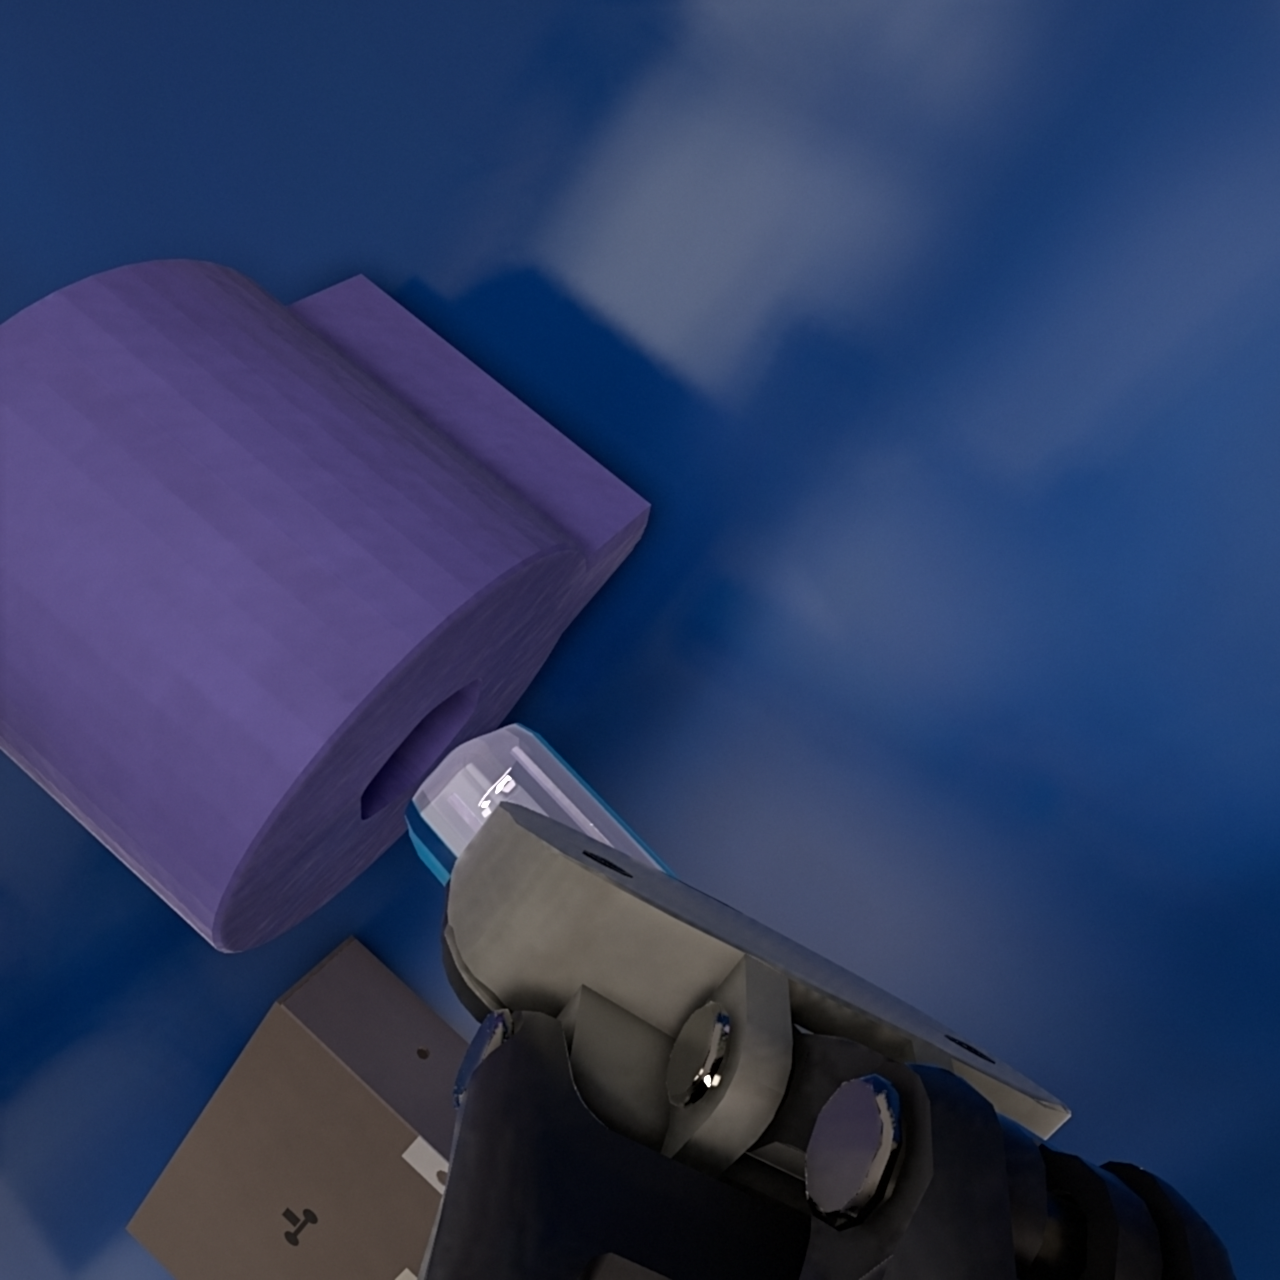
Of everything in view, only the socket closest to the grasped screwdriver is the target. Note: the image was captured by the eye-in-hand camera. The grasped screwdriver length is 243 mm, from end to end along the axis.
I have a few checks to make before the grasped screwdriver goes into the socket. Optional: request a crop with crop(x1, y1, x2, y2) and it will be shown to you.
crop(320, 590, 580, 850)
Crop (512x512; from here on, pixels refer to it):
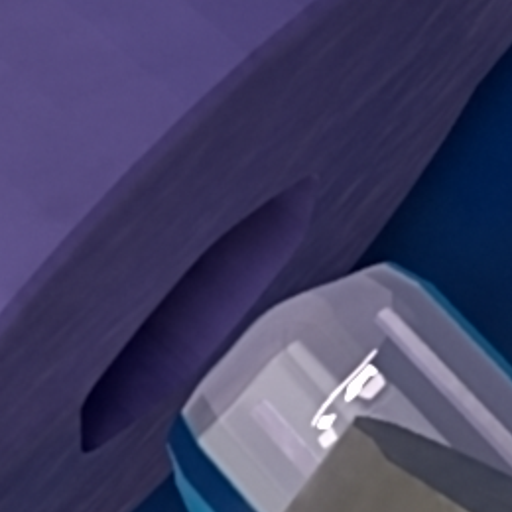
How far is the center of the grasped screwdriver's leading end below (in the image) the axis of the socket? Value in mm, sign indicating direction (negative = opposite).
-0.9
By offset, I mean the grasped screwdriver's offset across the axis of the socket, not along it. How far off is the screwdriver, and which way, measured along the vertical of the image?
0.9 mm toward the top
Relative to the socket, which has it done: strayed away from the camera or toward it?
away
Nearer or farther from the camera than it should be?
farther
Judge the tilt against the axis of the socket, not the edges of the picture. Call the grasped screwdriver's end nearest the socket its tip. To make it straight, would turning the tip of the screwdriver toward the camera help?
Yes
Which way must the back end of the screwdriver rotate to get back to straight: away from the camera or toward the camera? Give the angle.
Away from the camera, 12°
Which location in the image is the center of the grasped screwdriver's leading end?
(271, 356)
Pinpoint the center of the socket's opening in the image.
(201, 313)
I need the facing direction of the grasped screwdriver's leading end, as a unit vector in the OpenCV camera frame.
[-0.68, -0.64, 0.35]
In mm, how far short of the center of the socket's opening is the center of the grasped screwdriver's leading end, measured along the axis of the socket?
5.4 mm
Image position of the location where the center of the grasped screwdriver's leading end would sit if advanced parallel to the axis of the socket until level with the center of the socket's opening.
(213, 307)
